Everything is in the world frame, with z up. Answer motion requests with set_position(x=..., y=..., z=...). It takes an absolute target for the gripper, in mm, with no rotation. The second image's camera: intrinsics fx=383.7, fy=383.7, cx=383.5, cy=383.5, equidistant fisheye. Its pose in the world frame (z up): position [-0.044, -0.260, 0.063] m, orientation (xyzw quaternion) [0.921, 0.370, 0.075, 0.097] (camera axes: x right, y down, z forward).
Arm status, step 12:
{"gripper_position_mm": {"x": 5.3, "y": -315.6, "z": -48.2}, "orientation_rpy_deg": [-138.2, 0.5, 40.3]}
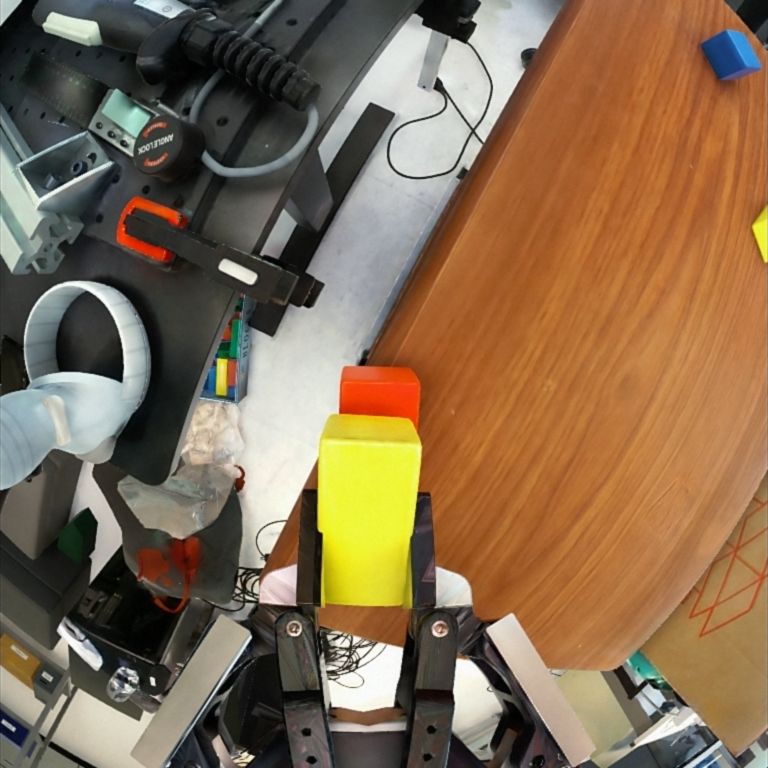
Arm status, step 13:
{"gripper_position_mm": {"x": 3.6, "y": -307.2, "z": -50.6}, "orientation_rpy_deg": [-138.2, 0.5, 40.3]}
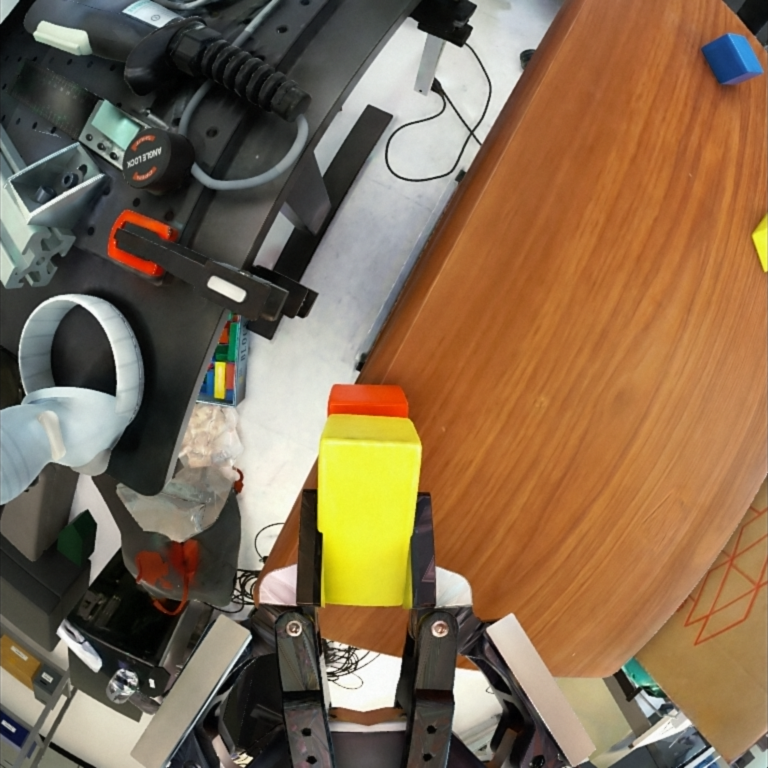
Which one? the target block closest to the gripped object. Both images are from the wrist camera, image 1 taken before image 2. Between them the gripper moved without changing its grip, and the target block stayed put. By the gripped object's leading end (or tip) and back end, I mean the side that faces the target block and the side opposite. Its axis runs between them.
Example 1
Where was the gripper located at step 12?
{"x": 5.3, "y": -315.6, "z": -48.2}

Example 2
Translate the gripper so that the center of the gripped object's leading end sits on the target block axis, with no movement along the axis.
set_position(x=1.6, y=-304.9, z=-50.6)
